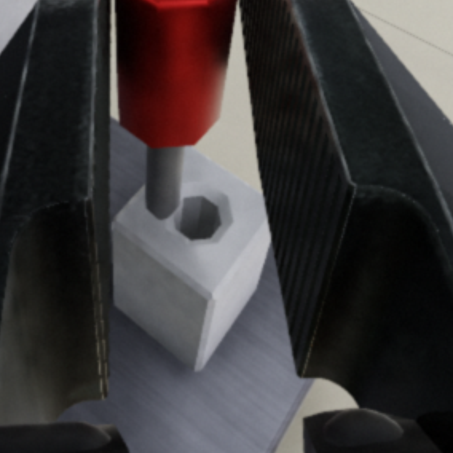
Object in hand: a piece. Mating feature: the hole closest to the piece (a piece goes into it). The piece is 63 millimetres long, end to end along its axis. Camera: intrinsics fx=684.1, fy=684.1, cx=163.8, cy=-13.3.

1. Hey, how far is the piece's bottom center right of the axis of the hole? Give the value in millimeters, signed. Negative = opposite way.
-7
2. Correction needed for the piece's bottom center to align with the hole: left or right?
Right
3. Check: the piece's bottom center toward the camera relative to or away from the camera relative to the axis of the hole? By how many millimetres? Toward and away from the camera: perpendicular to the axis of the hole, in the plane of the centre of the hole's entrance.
Toward, 3 mm
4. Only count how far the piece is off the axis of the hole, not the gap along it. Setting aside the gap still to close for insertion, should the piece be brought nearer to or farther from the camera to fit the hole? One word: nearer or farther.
farther
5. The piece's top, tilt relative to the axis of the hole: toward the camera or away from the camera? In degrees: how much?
Toward, 1 degree
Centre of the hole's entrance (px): (197, 212)
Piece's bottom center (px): (161, 214)
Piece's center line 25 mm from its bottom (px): (165, 137)
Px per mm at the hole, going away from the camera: 4.8
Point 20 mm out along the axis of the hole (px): (206, 152)
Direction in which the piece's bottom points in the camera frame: [-0.03, 0.72, 0.69]
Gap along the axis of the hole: 3 mm
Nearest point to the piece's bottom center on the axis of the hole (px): (198, 204)
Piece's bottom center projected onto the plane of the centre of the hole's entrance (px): (160, 221)
